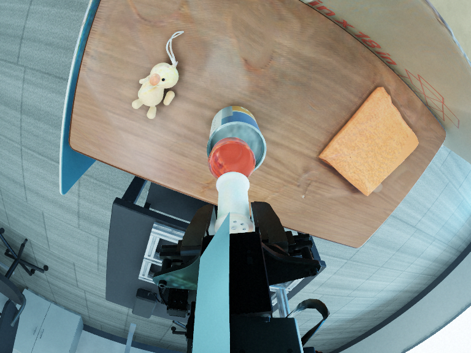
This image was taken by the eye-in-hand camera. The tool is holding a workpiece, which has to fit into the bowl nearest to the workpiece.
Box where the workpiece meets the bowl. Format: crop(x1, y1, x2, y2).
crop(130, 110, 290, 270)
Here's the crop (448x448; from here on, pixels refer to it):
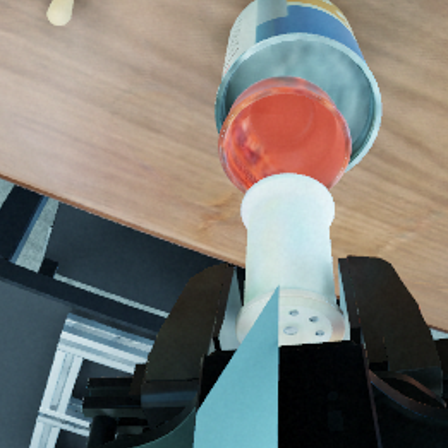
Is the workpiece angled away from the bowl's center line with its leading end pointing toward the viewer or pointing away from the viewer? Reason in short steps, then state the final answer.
Leading end at [287, 209]
30 mm back along its center line: [289, 279]
If it were straight, that would be at [291, 267]
The difference has a component of 12.1 px away from the viewer
At about 2.79 px/mm, that's 12.1 / 2.79 = 4.3 mm
Its back end leans asin(4.3 / 30) = 8° that way, so its leading end points toward the viewer
So: toward
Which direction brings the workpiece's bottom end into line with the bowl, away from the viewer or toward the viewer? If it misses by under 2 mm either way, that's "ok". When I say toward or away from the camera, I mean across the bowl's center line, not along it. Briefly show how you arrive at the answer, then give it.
Leading end at [287, 209], bowl at [285, 150]
Gap along the axis ≈ 29.7 mm
Pushed straight in, it lands at [285, 164]
Its miss has a component of 14.3 px away from the viewer
Scale that way ≈ 2.49 px/mm
Offset = 14.3 / 2.49 = 5.7 mm
So: toward
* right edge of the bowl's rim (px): [345, 146]
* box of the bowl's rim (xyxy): [224, 94, 345, 201]
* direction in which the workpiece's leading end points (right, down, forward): [-0.02, -0.63, 0.78]
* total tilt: 8°
